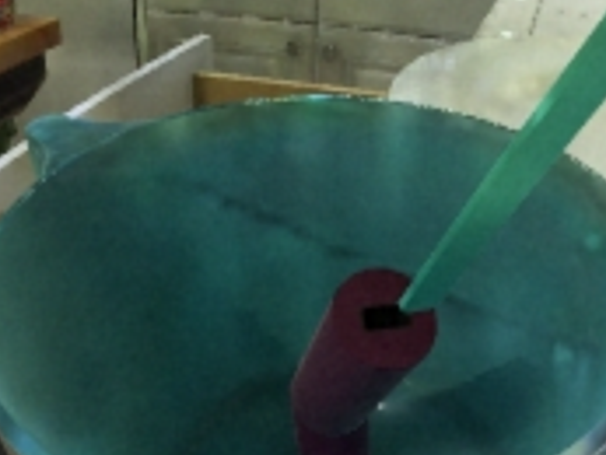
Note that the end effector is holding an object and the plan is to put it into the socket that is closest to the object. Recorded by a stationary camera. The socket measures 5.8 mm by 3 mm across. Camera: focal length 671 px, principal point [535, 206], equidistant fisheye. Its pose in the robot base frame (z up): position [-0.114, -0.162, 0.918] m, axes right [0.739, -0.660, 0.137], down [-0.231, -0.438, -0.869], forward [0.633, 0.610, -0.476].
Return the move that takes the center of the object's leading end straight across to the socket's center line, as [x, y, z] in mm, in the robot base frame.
[-0.8, 1.7, 1.0]
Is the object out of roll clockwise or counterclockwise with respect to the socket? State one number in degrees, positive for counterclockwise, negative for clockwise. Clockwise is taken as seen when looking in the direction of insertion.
3
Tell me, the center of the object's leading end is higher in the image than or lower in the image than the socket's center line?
Lower
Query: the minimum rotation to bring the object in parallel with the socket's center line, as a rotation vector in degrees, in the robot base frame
[-1, 0, 0]
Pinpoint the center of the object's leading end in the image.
[416, 305]
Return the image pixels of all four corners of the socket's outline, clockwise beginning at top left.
[361, 308], [404, 303], [410, 325], [366, 330]
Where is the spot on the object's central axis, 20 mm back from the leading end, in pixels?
[486, 220]
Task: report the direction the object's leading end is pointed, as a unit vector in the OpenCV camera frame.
[-0.46, 0.51, 0.73]
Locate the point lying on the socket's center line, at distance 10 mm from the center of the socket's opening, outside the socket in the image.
[410, 282]
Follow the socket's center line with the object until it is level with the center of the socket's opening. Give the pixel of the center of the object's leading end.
[398, 329]
